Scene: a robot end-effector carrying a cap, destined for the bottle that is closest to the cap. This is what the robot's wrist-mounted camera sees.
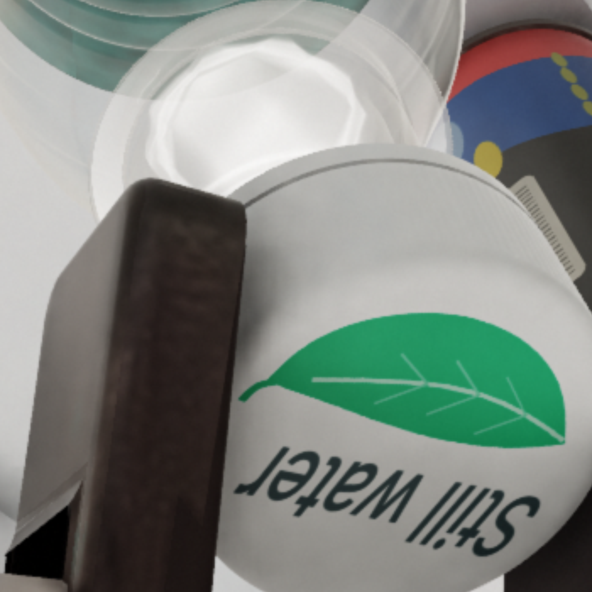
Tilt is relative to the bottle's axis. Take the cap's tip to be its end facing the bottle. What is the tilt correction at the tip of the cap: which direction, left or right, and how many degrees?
Right, 3°

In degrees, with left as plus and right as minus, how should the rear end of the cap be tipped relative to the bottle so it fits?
+3°

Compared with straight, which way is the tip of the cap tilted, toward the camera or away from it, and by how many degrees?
Away from the camera, 4°

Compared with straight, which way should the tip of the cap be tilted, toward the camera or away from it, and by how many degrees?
Toward the camera, 4°

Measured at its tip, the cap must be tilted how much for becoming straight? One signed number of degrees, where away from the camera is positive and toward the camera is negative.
-4°

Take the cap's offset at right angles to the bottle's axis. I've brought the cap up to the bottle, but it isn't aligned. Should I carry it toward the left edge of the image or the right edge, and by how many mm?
The left edge, 2 mm

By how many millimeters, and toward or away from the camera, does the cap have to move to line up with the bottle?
4 mm toward the camera.
